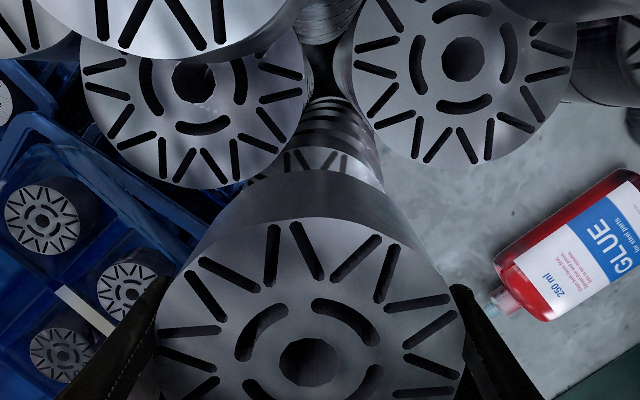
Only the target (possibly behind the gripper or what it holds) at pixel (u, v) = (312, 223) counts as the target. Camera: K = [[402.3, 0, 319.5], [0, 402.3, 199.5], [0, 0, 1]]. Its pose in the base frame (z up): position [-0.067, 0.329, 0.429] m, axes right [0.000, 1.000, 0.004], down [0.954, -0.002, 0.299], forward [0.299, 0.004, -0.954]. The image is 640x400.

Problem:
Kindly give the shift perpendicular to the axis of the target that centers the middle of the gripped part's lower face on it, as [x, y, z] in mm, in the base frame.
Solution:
[3.4, -0.6, 0.0]
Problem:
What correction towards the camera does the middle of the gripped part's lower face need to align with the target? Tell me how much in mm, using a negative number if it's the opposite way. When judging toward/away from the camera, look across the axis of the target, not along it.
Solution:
-3.4
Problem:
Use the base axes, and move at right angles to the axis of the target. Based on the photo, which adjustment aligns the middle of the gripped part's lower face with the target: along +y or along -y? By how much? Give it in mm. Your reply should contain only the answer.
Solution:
-y, 0.6 mm
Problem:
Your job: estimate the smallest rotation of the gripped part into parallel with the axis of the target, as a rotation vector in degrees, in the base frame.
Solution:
[0, -1, 0]
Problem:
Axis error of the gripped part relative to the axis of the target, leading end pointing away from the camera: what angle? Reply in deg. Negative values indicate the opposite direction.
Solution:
-1
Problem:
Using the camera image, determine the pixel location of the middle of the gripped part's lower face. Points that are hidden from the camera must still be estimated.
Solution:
[312, 277]
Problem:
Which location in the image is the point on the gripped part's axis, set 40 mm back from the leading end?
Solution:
[309, 361]
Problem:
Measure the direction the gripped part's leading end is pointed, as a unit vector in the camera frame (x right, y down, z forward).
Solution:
[0.00, -0.32, 0.95]
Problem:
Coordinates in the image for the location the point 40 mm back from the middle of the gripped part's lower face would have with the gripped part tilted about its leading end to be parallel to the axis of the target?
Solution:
[309, 358]
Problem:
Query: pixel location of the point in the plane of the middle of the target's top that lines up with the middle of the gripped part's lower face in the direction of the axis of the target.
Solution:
[314, 216]
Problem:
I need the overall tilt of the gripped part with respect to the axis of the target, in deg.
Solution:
1°
